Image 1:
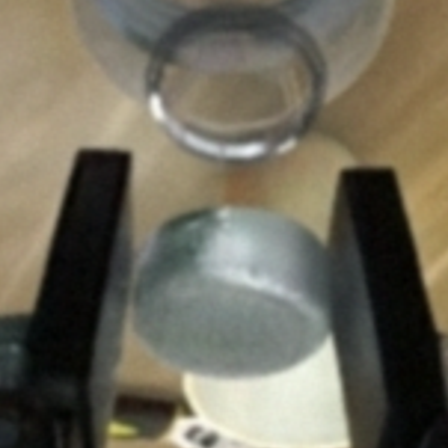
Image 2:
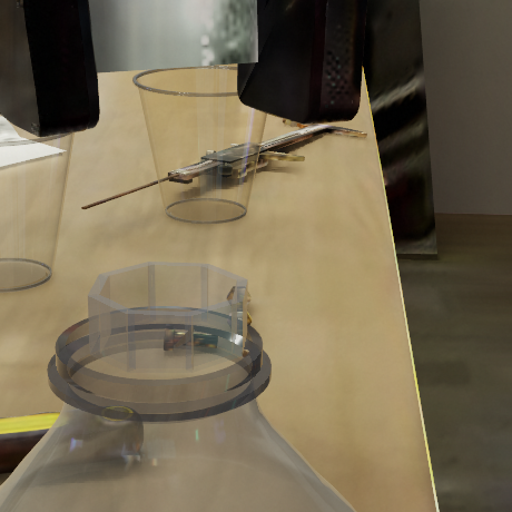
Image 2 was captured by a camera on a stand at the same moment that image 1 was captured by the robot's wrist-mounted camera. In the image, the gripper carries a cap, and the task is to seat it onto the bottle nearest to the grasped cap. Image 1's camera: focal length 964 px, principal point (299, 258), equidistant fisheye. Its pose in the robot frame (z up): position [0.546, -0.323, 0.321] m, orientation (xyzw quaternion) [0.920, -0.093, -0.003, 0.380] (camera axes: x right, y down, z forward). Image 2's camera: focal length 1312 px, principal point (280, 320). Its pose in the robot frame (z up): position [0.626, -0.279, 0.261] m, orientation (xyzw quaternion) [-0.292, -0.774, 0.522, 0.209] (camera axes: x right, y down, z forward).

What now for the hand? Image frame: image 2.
Swing the cap's tail end 3.8° to the right and 10.7° toward the viewer, pivoting on its leading end. Shift the cap 4 mm toward the viewer. Then push it straight on.
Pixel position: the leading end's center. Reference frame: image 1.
(233, 266)
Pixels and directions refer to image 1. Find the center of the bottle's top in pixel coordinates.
(233, 118)
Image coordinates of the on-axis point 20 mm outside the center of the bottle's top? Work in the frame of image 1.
(235, 204)
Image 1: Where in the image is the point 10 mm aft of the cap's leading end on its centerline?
(233, 331)
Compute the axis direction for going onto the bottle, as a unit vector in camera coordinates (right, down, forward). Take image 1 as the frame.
[-0.06, -0.70, 0.71]
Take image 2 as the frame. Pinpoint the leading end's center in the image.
(155, 69)
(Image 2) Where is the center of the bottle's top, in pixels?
(168, 287)
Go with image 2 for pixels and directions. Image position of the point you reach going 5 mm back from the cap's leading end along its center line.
(151, 28)
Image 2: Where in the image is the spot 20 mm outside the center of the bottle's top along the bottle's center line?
(166, 136)
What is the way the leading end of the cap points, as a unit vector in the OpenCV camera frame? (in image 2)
[0.06, 0.98, 0.20]
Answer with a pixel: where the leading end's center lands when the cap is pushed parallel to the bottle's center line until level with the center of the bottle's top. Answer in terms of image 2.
(158, 277)
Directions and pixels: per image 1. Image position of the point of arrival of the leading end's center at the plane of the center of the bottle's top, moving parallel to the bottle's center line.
(230, 139)
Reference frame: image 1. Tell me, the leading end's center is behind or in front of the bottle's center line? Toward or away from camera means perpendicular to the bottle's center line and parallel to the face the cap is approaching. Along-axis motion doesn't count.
behind
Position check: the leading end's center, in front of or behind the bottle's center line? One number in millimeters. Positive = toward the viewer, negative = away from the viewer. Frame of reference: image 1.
-4
